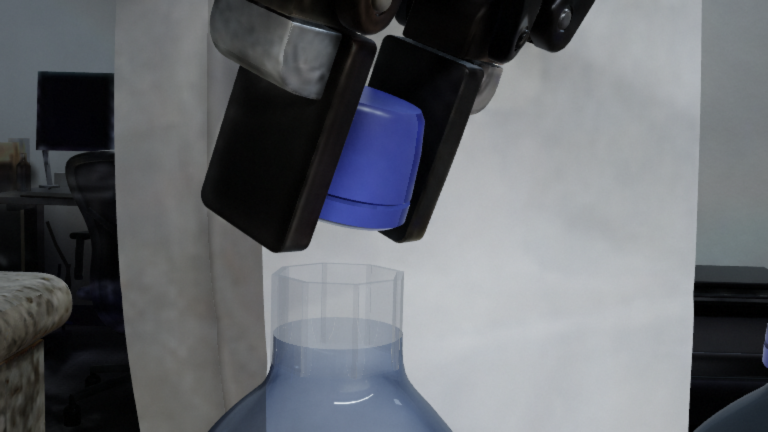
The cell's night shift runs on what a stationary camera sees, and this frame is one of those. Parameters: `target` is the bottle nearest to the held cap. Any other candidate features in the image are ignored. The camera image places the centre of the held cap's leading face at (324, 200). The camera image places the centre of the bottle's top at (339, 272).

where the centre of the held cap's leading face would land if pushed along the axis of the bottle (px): (322, 273)
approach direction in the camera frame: [-0.03, 1.00, 0.09]
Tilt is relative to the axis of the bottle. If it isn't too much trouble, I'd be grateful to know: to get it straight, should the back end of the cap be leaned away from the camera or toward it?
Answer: Away
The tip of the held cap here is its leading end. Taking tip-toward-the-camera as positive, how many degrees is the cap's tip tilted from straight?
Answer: -11.0 degrees
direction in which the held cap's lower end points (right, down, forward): [-0.29, 0.92, 0.26]
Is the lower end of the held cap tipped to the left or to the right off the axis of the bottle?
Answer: left
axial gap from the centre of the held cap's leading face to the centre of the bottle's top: 14.0 mm
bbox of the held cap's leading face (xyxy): [242, 170, 403, 233]
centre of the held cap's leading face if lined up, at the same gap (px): (341, 200)
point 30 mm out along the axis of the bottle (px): (343, 116)
